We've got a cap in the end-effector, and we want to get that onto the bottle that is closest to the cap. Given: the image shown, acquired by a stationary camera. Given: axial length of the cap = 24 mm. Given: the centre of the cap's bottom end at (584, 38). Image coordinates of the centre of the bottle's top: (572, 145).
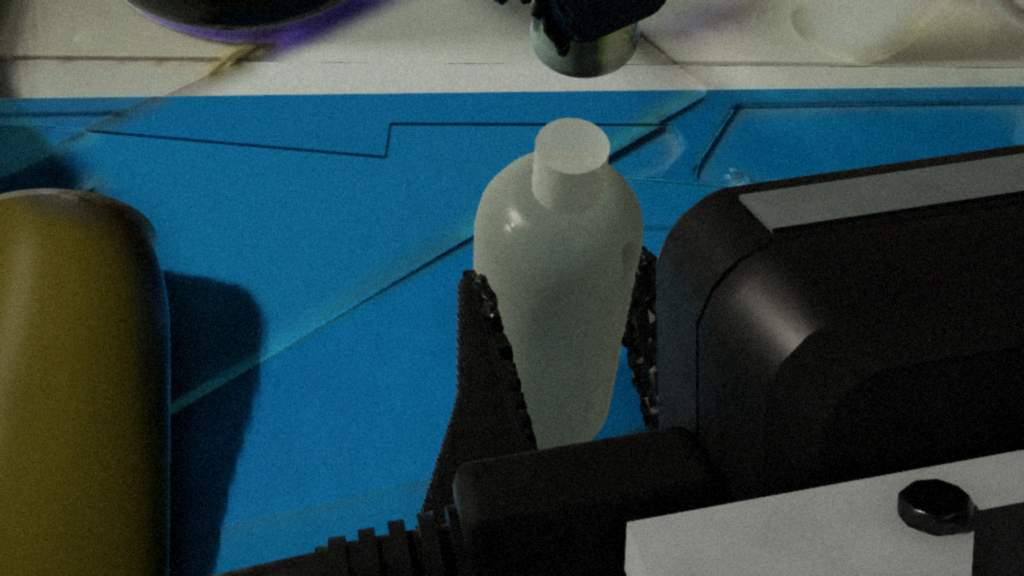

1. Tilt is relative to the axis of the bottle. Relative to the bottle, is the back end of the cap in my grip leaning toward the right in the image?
No
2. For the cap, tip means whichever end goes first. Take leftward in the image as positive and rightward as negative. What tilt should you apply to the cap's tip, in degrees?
3°
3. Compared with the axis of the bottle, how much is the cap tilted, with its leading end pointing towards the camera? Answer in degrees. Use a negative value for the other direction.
-3
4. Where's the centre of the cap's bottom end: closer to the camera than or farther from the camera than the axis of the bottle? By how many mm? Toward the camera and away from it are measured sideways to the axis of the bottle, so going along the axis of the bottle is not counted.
5.9 mm farther
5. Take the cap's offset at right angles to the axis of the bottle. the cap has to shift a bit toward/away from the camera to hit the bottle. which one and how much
toward, 5.9 mm
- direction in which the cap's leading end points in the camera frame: [0.03, 0.54, 0.84]
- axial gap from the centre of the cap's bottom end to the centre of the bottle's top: 15.2 mm
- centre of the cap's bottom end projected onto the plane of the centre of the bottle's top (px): (575, 115)
